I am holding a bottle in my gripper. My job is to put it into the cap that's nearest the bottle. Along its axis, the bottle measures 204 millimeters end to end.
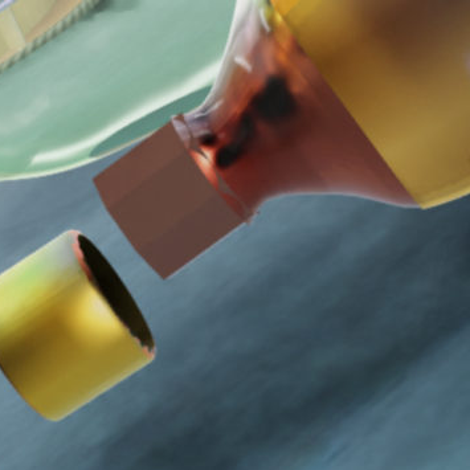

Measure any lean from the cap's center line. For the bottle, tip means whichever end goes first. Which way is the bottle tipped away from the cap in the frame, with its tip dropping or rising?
dropping
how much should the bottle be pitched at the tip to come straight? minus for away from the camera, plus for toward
+2°
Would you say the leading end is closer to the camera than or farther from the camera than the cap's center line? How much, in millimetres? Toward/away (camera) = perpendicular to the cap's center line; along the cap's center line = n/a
Closer, 3 mm
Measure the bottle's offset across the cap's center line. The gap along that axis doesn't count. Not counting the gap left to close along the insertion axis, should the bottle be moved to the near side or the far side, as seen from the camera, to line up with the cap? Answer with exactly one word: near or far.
far
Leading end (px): [132, 228]
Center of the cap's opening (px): [116, 291]
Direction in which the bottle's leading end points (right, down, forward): [-0.80, 0.57, 0.20]
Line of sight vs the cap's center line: 81°
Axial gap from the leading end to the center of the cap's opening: 11 mm
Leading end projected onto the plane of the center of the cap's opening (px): [90, 256]
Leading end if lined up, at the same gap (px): [157, 264]
